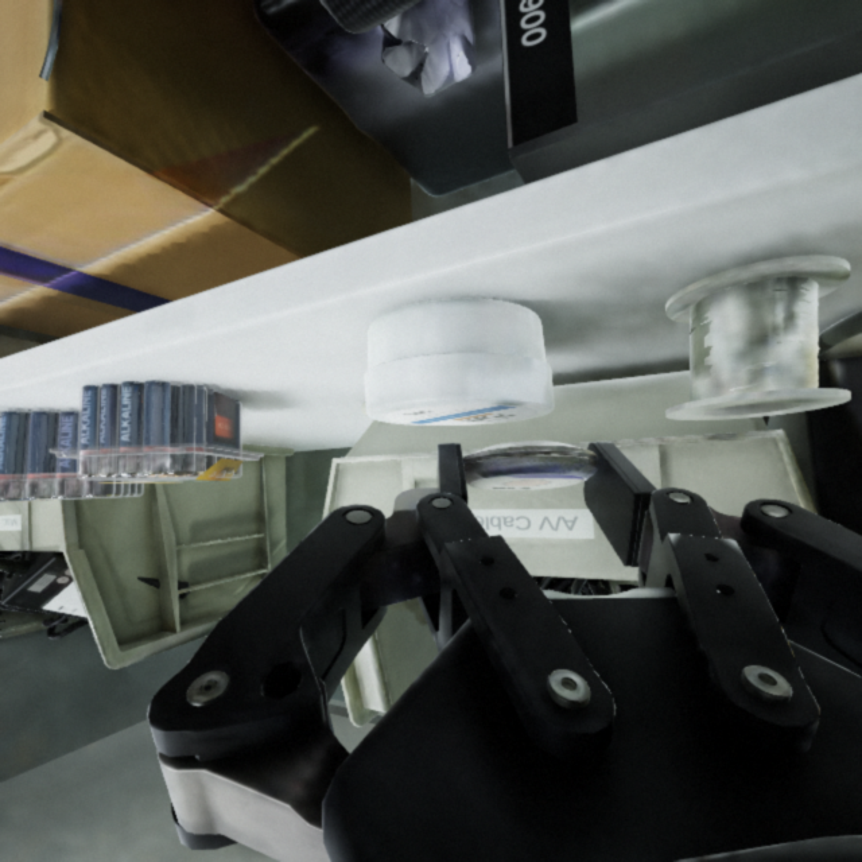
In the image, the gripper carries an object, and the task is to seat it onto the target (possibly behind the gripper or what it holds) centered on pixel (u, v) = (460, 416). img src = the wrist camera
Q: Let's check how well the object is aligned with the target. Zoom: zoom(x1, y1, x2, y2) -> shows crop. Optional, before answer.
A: zoom(220, 210, 700, 690)
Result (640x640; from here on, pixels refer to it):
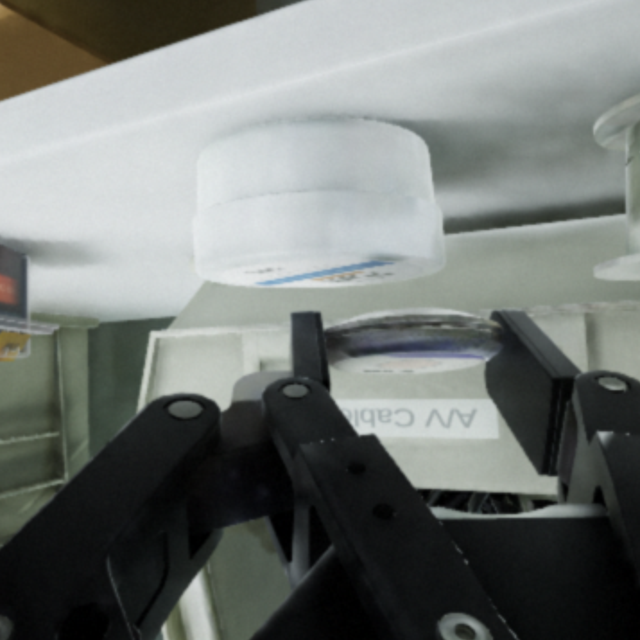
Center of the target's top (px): (320, 275)
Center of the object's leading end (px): (405, 319)
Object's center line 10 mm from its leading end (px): (408, 361)
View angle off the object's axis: 78 degrees
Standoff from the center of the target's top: 11.1 mm
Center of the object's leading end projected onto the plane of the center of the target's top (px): (403, 272)
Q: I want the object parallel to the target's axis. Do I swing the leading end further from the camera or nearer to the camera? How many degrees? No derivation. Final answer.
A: Nearer, 8 degrees
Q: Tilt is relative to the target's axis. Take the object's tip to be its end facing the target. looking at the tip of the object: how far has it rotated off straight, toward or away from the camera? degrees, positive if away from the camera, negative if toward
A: +8°
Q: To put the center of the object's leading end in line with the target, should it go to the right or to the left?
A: Left
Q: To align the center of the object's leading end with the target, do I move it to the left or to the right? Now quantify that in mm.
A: Left, 19.5 mm
